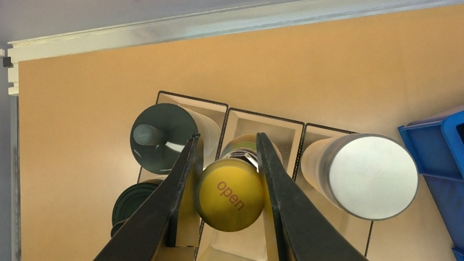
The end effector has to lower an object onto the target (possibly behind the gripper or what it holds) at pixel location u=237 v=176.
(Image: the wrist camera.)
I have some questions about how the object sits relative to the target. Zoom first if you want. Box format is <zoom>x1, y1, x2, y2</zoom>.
<zoom>180, 120, 320, 260</zoom>
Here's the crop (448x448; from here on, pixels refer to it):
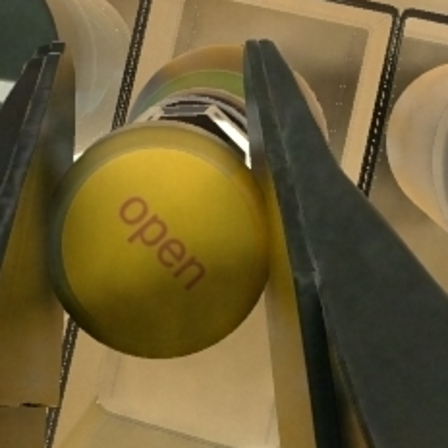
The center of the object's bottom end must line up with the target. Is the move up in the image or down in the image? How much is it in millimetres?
up, 5.6 mm
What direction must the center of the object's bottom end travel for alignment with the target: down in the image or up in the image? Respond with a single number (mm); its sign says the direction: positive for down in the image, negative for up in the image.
-5.6
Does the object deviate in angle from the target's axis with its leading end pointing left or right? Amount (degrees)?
left, 7 degrees
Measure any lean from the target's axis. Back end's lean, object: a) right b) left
a
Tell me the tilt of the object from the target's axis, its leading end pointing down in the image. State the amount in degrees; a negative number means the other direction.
-3
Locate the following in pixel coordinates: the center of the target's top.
[182, 180]
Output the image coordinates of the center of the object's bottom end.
[160, 226]
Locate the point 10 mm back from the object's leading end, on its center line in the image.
[158, 240]
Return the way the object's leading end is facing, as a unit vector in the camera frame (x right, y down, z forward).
[0.02, 0.02, 1.00]
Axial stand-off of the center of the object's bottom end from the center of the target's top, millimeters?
Unclear when looking along the axis: probably 7 to 23 mm. A side view would help.
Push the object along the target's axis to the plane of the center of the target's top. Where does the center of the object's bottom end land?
[172, 213]
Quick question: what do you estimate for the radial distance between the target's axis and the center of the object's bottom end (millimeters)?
5.9 mm
